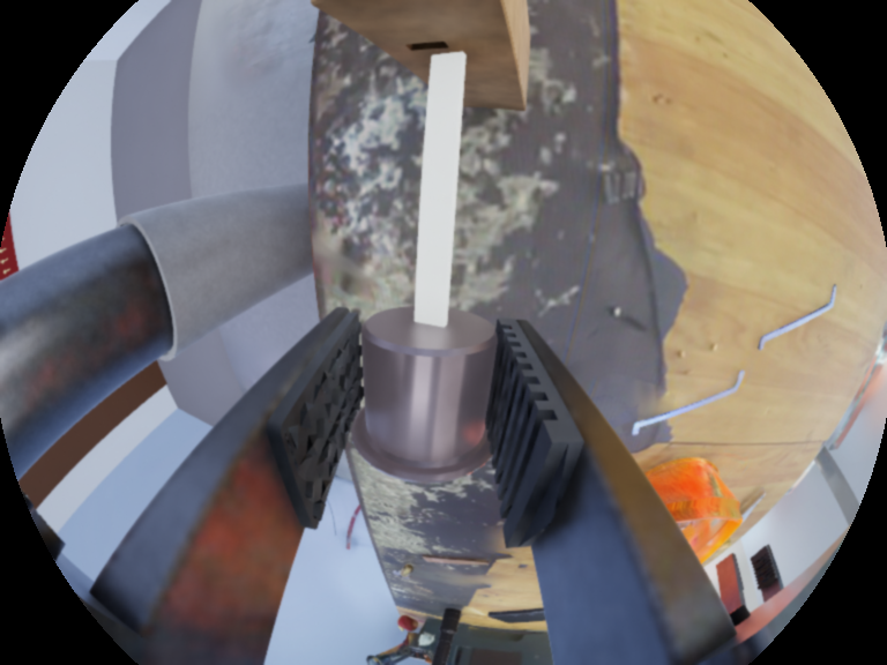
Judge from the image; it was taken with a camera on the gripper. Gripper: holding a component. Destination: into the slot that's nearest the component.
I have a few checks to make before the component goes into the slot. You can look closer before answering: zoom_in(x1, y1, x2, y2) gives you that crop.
zoom_in(360, 10, 540, 190)
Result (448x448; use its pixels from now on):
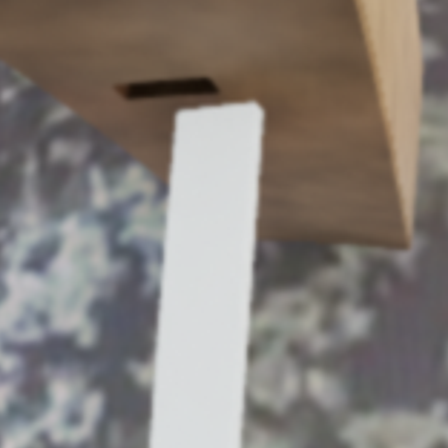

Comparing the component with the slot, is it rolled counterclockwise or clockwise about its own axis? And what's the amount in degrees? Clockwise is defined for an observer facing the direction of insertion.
Counterclockwise, 6 deg

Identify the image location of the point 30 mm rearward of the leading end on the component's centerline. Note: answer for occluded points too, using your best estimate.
(196, 426)

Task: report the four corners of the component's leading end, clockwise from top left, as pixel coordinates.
(175, 110), (256, 100), (264, 111), (185, 120)

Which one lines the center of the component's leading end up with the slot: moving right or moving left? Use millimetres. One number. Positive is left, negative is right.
5

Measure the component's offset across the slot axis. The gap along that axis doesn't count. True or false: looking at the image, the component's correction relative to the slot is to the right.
False

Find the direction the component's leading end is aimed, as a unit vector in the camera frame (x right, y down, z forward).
[0.07, -0.94, -0.35]

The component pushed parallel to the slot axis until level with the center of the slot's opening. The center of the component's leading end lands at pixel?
(222, 81)

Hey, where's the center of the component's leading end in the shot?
(219, 110)

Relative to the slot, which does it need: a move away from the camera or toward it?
away

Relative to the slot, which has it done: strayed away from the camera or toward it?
toward

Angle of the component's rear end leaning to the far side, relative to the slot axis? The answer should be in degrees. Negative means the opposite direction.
-8

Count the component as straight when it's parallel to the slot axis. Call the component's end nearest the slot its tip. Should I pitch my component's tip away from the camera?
No.

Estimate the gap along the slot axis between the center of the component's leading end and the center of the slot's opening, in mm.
3 mm

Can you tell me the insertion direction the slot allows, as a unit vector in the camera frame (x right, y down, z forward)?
[0.07, -0.88, -0.47]

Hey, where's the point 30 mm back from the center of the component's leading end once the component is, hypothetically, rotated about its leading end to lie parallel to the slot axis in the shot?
(194, 429)

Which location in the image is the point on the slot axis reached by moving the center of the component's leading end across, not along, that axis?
(163, 116)

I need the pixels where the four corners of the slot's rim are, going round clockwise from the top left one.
(110, 85), (209, 77), (221, 93), (126, 100)

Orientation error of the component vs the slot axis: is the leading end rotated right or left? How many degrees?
0 deg

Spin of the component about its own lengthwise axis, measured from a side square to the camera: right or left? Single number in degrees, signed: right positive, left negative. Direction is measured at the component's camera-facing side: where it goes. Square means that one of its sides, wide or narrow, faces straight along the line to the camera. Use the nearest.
-23

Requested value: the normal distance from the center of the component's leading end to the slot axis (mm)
5 mm
